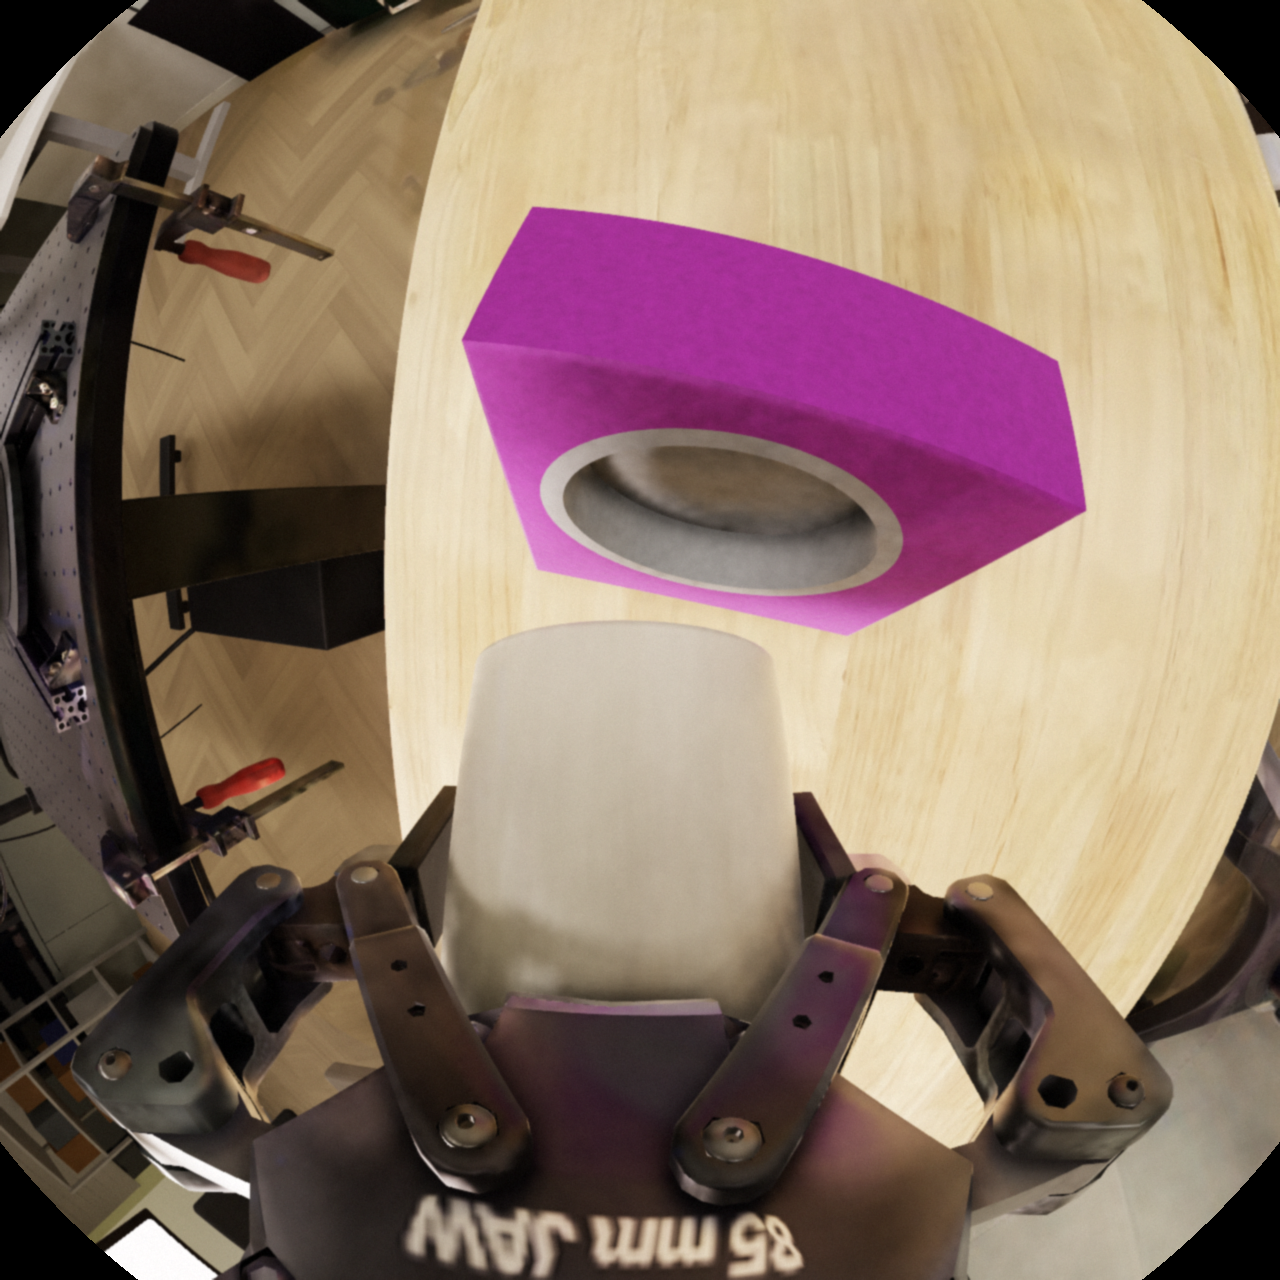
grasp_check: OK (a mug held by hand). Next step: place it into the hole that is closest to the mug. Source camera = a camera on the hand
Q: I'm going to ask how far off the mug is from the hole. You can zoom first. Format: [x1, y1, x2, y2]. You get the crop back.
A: [300, 310, 1070, 1080]
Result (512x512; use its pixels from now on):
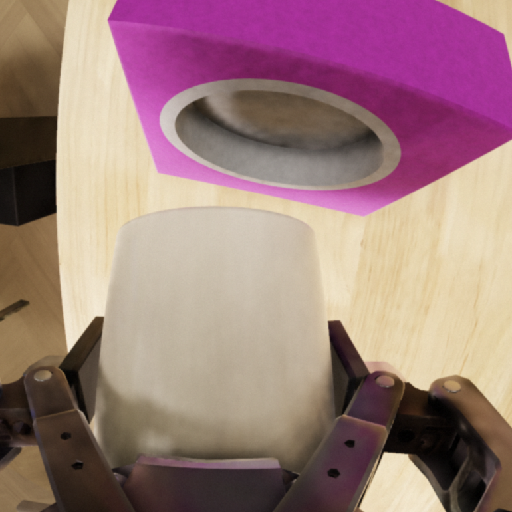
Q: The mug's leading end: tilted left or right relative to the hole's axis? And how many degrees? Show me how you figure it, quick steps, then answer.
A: Leading end at (216, 238)
50 mm back along its center line: (215, 385)
If it were straight, that would be at (188, 379)
The difference has a component of 28.6 px right
At about 2.99 px/mm, that's 28.6 / 2.99 = 9.6 mm
Its rear end leans asin(9.6 / 50) = 11° that way, so its leading end points left
=> left, 11°
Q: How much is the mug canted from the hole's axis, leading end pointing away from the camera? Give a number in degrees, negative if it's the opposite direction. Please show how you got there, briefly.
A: If it were straight, the mug would be seen about 81° from end-on
It's seen about 75° from end-on
Its rear end leans 81 - 75 = 6° toward the camera, so its leading end points away from the camera
=> +6
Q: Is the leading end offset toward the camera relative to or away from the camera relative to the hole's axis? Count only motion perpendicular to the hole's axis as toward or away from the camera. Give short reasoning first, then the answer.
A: Leading end at (216, 238), hole at (278, 148)
Gap along the axis ≈ 33.6 mm
Pushed straight in, it lands at (234, 150)
Its miss has a component of 9.9 px away from the camera
Scale that way ≈ 1.09 px/mm
Offset = 9.9 / 1.09 = 9.1 mm
=> away
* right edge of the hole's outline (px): (376, 170)
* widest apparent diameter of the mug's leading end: 198 px
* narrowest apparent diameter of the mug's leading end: 55 px
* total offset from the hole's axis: 17.8 mm
